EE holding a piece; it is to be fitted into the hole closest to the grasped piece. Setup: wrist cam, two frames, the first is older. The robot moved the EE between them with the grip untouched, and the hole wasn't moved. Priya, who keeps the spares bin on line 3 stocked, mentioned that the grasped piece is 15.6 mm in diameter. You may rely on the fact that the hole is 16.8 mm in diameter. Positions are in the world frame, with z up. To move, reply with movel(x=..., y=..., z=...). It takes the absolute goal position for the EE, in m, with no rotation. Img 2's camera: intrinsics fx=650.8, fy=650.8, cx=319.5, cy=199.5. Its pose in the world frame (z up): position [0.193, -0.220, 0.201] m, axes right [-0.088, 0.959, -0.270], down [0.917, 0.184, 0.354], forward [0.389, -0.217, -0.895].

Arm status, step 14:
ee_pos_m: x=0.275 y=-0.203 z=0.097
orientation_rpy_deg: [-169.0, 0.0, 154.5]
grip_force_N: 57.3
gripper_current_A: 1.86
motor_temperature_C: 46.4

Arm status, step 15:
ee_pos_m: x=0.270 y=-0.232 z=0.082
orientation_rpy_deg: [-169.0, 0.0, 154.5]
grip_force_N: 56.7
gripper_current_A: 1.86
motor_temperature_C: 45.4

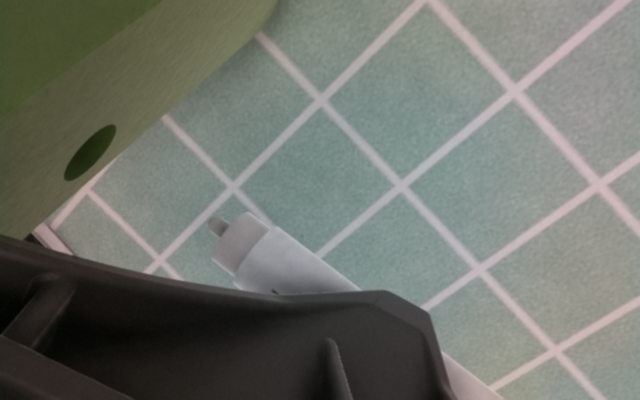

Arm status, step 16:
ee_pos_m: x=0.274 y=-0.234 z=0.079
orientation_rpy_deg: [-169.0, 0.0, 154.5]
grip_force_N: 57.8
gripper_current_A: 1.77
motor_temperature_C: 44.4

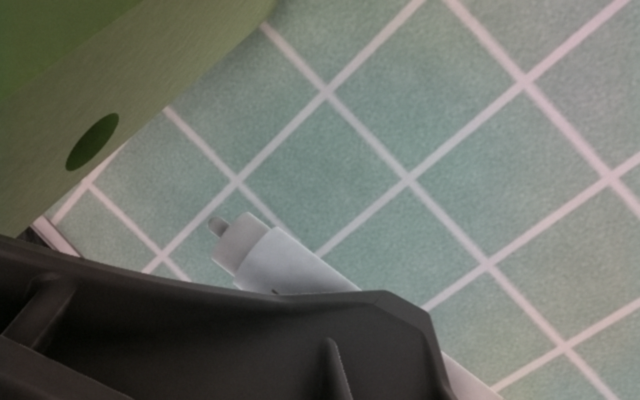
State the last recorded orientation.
[-169.0, 0.0, 154.5]
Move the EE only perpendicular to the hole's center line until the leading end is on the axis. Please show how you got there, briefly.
Now at x=0.274 y=-0.234 z=0.079
Move by x=0.003 y=-0.002 z=0.000
x: 0.274 + 0.003 = 0.277
y: -0.234 - 0.002 = -0.236
z: 0.079 + 0.000 = 0.079
Answer: movel(x=0.277, y=-0.236, z=0.079)
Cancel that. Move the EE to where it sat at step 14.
movel(x=0.275, y=-0.203, z=0.097)
